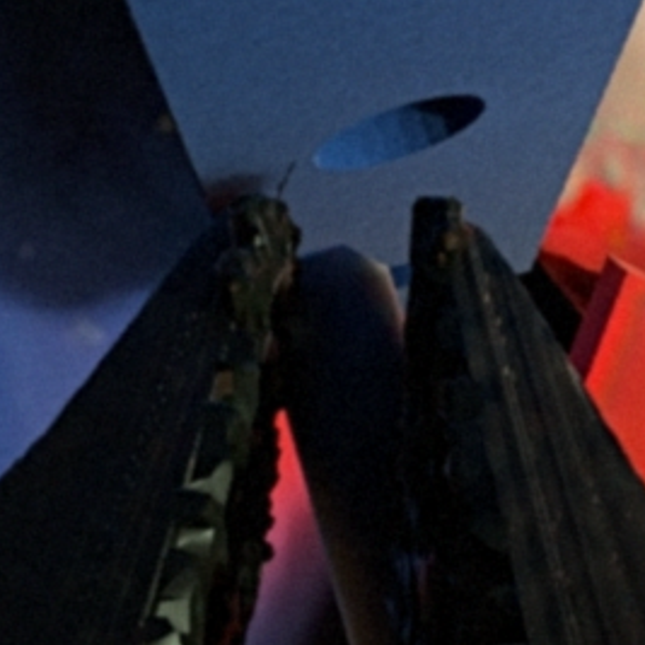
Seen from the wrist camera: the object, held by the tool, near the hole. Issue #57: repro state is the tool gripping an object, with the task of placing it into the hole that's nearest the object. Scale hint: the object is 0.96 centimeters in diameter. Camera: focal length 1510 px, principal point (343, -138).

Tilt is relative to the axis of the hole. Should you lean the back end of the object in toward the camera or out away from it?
toward
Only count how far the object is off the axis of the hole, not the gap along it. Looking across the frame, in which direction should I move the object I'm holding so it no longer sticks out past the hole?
To the right.
